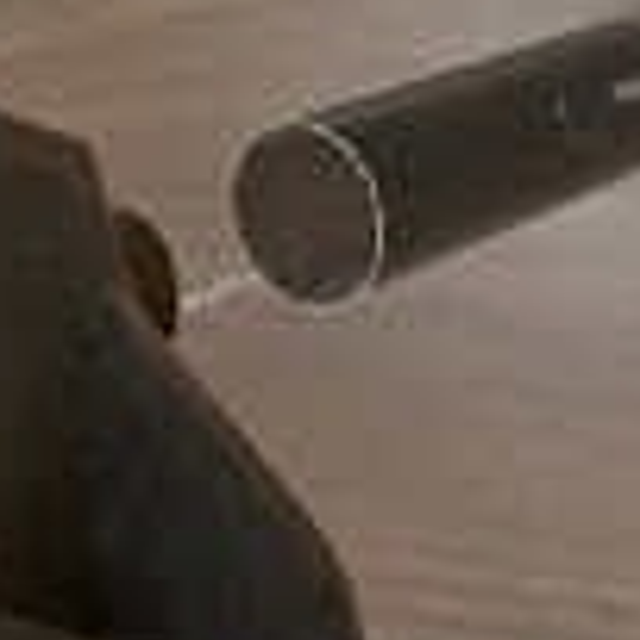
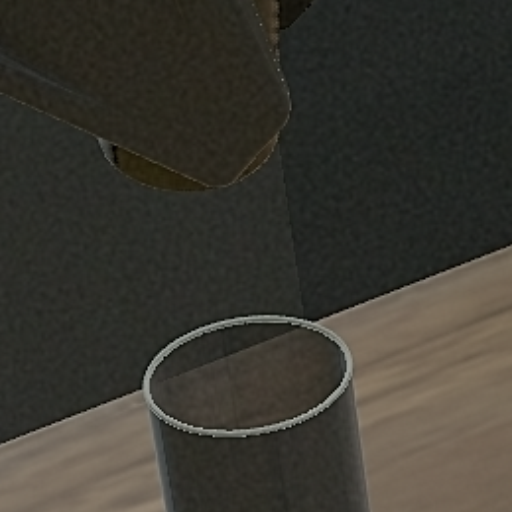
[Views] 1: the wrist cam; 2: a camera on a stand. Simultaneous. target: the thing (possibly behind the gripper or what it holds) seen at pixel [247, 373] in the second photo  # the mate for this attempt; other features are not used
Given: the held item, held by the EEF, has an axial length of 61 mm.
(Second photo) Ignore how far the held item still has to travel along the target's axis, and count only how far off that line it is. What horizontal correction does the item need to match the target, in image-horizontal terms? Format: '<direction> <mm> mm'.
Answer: right 1.9 mm
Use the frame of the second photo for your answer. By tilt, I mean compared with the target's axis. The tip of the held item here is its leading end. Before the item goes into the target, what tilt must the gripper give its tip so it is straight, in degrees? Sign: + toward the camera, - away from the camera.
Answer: +13°
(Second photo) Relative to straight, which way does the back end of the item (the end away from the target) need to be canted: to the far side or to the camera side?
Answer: Far side
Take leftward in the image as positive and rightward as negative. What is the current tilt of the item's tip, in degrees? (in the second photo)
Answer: 5°
